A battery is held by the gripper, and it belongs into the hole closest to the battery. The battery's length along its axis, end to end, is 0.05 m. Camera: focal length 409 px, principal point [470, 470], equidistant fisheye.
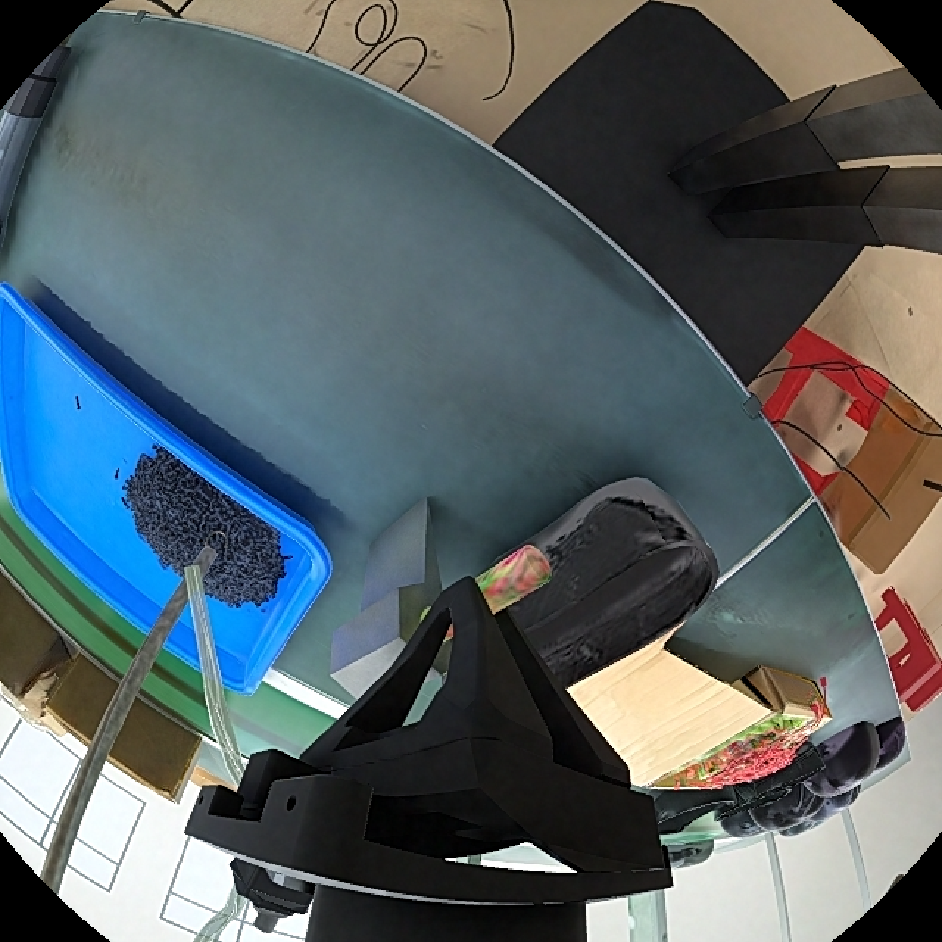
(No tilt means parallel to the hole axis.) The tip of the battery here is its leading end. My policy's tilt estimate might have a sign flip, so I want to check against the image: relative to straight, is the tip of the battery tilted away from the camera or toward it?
The tip is tilted toward the camera.
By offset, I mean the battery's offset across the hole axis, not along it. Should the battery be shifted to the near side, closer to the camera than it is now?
No
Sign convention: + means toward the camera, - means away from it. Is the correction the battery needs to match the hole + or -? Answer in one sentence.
The correction is -.
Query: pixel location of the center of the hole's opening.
[436, 625]
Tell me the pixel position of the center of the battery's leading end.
[432, 627]
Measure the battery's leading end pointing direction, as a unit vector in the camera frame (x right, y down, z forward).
[-0.73, 0.59, 0.35]
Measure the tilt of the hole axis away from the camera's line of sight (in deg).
50°
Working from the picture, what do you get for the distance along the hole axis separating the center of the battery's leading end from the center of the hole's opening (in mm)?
1.6 mm
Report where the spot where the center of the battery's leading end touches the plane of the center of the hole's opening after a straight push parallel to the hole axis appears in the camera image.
[430, 628]
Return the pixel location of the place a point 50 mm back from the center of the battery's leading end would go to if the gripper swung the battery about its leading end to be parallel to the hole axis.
[538, 562]
